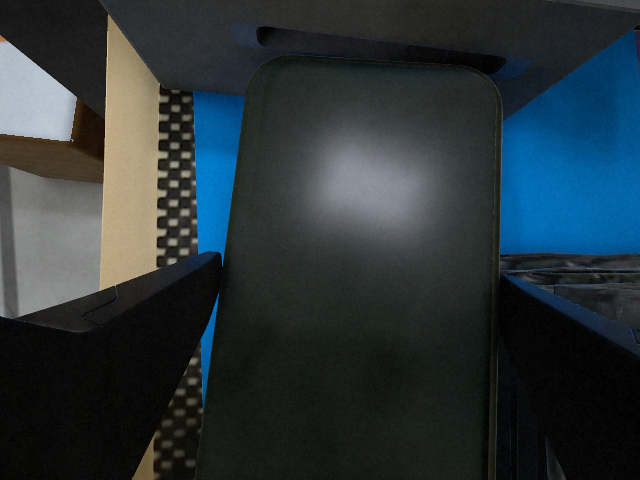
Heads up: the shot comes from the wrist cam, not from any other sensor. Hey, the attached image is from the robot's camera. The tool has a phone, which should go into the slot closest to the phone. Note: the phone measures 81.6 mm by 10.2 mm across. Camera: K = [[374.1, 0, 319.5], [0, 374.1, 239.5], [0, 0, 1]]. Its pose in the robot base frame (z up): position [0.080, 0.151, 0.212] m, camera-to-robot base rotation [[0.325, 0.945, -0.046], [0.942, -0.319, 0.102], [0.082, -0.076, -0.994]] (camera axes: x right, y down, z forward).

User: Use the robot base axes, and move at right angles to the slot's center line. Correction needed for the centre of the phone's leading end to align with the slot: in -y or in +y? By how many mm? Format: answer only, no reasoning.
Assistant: +y, 1.8 mm
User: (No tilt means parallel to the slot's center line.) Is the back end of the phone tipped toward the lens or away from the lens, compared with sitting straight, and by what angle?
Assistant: Toward the lens, 4°
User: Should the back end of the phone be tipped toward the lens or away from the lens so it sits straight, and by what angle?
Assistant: Away from the lens, 4°
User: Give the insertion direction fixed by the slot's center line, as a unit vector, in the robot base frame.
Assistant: [-0.91, 0.41, 0.00]
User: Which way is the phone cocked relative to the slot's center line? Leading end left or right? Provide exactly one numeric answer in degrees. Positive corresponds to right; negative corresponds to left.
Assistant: 0
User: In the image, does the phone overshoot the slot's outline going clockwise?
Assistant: No.
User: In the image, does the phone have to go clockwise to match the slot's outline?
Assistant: Yes.
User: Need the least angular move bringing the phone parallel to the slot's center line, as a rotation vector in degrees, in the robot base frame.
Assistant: [2, 4, 0]
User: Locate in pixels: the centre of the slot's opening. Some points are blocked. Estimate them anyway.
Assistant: [381, 51]
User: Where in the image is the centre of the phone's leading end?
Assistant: [374, 65]
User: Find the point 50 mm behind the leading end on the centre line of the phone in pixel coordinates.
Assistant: [362, 212]
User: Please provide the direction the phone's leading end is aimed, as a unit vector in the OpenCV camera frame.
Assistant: [0.09, -0.98, 0.15]
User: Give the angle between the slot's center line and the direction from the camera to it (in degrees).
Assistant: 58 degrees
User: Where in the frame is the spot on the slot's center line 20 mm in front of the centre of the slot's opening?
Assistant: [376, 110]
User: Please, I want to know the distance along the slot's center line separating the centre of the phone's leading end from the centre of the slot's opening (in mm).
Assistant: 4.7 mm
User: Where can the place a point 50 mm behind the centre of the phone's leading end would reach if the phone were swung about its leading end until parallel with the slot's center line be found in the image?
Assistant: [361, 214]
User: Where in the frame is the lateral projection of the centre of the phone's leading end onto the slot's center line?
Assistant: [380, 65]
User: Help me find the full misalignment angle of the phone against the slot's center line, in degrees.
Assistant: 4 degrees
